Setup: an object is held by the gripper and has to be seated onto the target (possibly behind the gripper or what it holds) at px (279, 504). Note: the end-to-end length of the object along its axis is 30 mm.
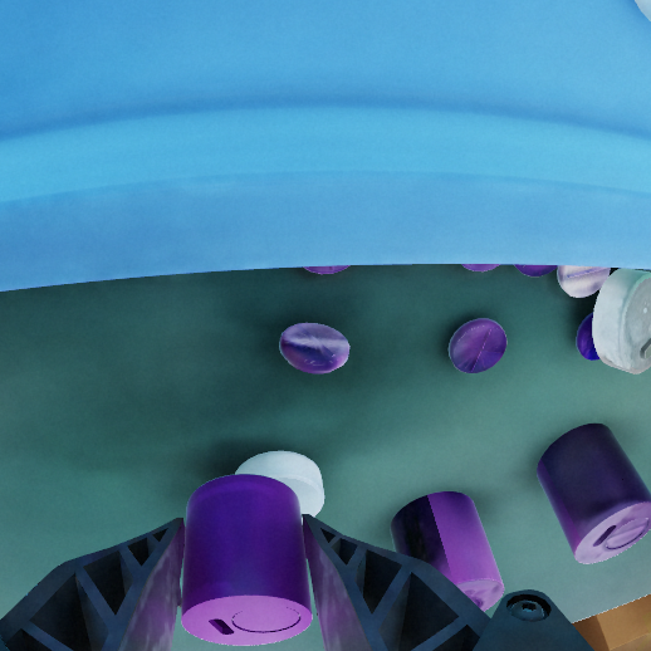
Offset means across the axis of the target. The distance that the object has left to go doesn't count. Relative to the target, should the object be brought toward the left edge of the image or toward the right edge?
It should be brought toward the right edge.
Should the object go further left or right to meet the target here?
right
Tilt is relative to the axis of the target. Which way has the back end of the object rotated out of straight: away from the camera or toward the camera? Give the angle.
Away from the camera, 2°
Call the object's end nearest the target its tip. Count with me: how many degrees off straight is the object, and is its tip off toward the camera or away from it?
2 degrees, toward the camera.
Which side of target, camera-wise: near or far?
Near.
